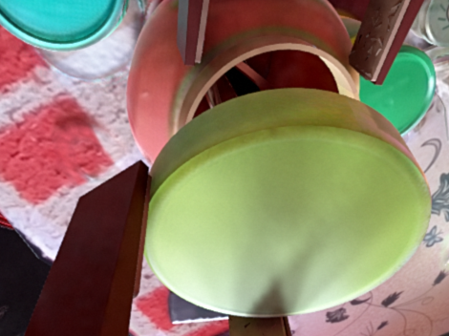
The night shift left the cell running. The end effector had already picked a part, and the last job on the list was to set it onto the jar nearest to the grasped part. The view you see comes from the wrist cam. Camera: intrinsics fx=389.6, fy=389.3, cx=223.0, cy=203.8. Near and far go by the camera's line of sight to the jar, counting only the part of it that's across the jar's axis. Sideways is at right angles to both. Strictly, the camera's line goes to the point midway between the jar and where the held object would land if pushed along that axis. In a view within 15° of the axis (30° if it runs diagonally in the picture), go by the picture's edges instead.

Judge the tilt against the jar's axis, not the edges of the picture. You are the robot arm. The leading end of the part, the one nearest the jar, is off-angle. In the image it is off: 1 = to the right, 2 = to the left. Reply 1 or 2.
1

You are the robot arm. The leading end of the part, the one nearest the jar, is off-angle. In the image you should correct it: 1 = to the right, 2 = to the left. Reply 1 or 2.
2

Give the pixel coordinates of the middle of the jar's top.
(274, 141)

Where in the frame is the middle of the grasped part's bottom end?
(276, 208)

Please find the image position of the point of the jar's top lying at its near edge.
(225, 64)

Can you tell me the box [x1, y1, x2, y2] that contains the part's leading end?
[145, 88, 412, 282]

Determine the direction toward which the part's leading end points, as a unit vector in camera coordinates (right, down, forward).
[-0.03, -0.70, 0.71]

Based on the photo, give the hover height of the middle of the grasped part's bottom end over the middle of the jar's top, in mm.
44.7

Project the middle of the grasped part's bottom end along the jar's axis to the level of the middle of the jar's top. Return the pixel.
(240, 146)
